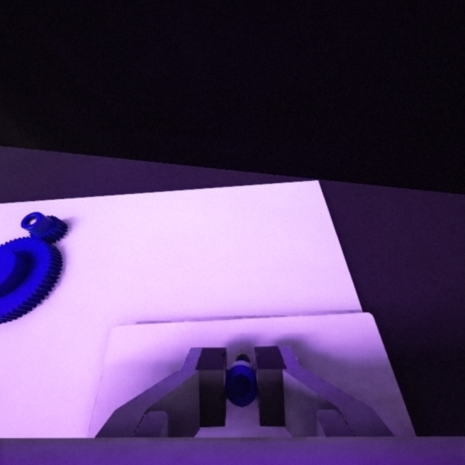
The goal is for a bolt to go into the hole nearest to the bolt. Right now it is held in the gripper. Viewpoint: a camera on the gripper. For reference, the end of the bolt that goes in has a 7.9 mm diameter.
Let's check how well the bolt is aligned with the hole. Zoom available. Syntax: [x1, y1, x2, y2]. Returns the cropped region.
[180, 310, 280, 410]
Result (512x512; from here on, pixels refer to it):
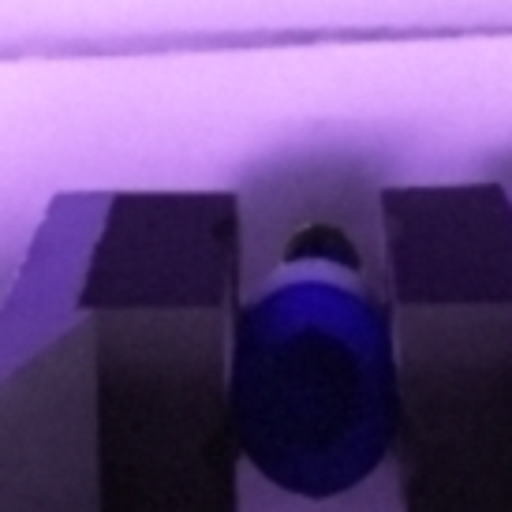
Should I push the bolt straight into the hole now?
Not yet. Swing the bolt's back end 6 degrees up in the image, pivoting on its leading end. Then guide it straight in.
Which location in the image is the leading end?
(320, 287)
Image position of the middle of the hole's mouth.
(319, 276)
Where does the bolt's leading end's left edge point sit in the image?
(278, 287)
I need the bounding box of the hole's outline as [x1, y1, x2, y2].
[275, 224, 363, 329]
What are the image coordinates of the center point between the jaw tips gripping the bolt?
(311, 269)
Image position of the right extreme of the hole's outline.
(363, 276)
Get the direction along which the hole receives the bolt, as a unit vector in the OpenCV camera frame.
[0.06, 0.48, 0.88]
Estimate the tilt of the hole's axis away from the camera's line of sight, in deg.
6
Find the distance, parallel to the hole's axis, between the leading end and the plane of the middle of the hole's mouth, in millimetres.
Can't tell exactly from nearly end-on: probably 3 to 16 mm. A side view would settle it.
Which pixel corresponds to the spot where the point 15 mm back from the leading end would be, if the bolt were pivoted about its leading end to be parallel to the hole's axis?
(317, 311)
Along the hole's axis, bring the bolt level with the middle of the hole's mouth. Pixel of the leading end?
(321, 279)
